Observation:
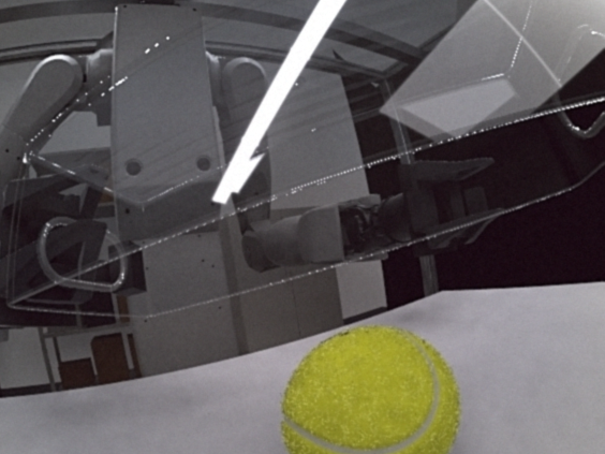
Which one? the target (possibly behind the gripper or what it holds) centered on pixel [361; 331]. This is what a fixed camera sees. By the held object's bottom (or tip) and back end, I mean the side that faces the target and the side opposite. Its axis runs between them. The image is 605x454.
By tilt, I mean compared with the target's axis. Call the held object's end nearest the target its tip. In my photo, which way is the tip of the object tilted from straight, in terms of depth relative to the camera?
Toward the camera

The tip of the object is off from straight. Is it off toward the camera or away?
toward

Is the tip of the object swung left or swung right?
It's swung right.

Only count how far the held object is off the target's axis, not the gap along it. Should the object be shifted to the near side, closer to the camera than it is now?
No

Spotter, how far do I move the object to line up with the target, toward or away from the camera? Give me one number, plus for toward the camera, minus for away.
-3.3 mm
